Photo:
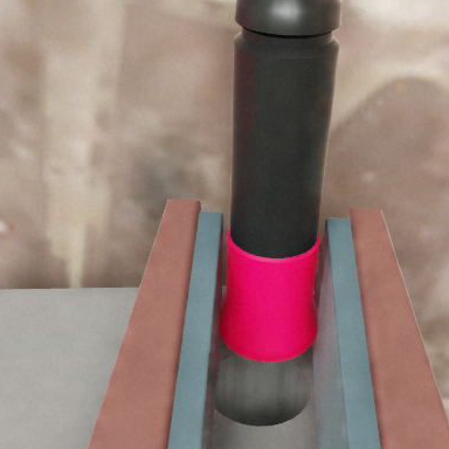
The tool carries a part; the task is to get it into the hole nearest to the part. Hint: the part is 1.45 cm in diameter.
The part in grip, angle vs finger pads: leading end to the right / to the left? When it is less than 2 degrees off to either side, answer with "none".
none

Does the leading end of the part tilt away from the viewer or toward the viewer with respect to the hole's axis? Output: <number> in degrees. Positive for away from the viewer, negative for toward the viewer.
+1

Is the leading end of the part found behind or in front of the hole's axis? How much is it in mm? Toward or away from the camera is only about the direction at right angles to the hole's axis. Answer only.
2.1 mm behind

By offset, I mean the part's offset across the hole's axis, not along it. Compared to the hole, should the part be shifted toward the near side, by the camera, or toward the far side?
Toward the near side, 2.1 mm.

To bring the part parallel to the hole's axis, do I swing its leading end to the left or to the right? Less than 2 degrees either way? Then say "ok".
ok
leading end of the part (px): (267, 329)
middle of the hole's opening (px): (258, 386)
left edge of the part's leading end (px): (216, 326)
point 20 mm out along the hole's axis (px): (266, 275)
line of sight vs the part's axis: 50 degrees
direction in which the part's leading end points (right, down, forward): [-0.03, 0.77, 0.64]
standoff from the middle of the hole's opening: 9.4 mm
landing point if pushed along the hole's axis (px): (263, 377)
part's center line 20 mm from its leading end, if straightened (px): (277, 203)
